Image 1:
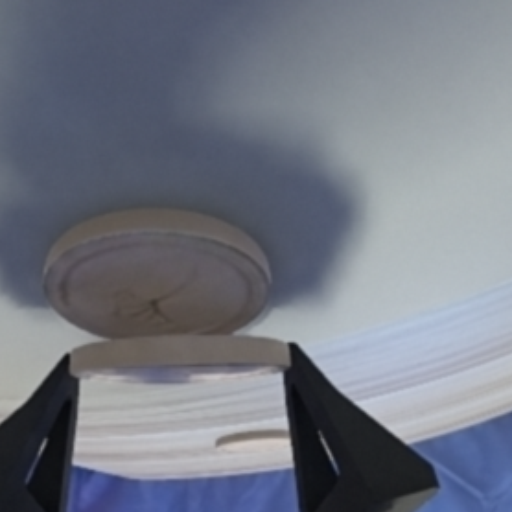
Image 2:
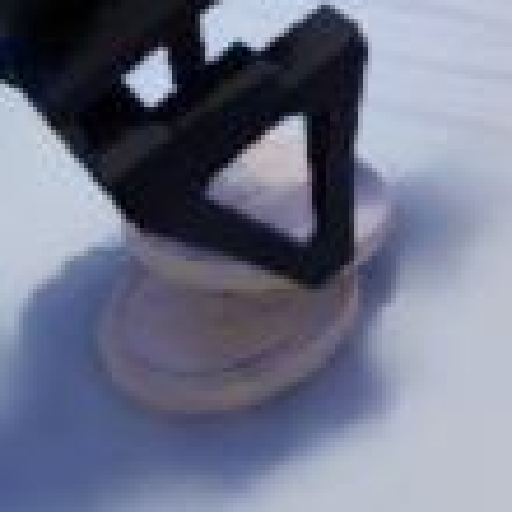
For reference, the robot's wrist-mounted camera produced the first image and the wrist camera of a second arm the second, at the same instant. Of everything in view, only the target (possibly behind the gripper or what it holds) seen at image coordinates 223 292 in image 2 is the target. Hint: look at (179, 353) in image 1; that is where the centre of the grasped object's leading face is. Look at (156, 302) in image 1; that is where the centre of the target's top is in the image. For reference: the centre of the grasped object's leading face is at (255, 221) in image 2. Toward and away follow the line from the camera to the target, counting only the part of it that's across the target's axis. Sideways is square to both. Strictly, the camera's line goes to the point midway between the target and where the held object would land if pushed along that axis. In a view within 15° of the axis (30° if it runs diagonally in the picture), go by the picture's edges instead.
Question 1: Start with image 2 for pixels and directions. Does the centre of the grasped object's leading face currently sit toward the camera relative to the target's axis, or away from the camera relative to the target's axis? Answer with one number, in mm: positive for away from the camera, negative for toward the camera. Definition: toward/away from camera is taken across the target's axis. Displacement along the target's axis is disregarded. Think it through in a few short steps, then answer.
Image 2: leading end at (255, 221), target at (223, 292)
Image 1: leading end at (179, 353), target at (156, 302)
Let g be the gap along the axis, d the offset away from image 2's camera, and s the offset to the right in image 2
s ≈ 15.1 mm
In image 2 it looks 16.7 mm out along the axis: 0.78 g + 0.62 d - 0.02 s = 16.7
In image 1 it looks 9.1 mm across the axis (right is positive): 0.98 d - 0.21 s = 9.1
Solving: g = 11.8 mm, d = 12.5 mm
So: +12.5
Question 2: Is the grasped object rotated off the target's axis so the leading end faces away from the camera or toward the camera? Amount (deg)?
toward, 6°
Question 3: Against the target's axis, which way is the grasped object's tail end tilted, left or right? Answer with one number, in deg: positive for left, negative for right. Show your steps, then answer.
Leading end at (255, 221)
10 mm back along its center line: (256, 191)
If it were straight, that would be at (248, 194)
The difference has a component of 8.3 px right
At about 3.47 px/mm, that's 8.3 / 3.47 = 2.4 mm
Its tail end leans asin(2.4 / 10) = 14° that way, so its leading end points left
So: -14
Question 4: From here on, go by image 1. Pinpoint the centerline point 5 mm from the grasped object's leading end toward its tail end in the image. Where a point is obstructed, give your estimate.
(180, 366)
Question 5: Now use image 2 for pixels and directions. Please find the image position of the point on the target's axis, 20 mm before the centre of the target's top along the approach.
(206, 240)
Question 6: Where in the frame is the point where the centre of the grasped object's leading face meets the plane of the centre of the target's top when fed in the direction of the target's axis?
(264, 251)
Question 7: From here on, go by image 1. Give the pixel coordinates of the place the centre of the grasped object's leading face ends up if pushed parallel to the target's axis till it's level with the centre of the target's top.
(179, 325)
